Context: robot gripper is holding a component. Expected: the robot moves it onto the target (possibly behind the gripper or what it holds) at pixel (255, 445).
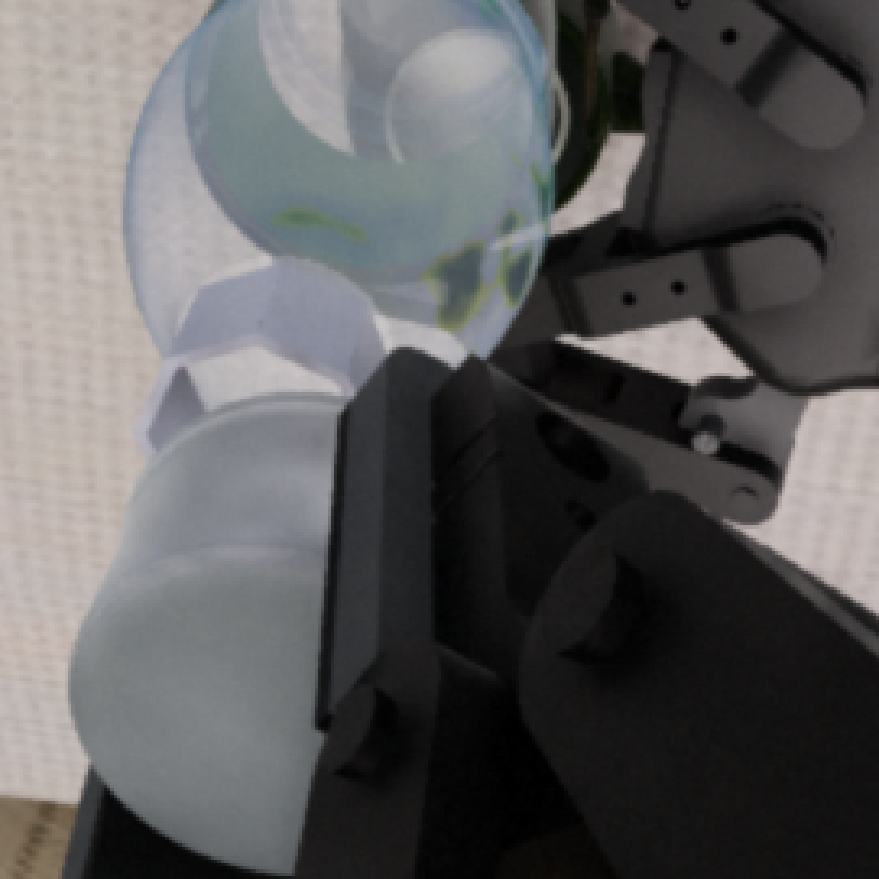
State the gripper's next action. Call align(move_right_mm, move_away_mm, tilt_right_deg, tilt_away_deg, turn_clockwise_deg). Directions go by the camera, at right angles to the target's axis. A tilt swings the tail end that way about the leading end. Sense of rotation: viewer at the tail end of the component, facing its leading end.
align(-8.9, 10.9, 2, 0, 0)

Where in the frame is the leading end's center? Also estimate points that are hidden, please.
(319,562)

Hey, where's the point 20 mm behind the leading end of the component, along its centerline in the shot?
(275,718)

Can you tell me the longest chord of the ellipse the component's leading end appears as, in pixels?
395 px

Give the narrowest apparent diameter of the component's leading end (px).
314 px

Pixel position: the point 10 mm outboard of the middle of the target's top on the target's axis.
(239,496)

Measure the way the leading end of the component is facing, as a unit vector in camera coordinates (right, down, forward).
[0.16, -0.53, 0.83]

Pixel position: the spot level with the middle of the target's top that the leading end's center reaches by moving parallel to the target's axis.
(359,384)
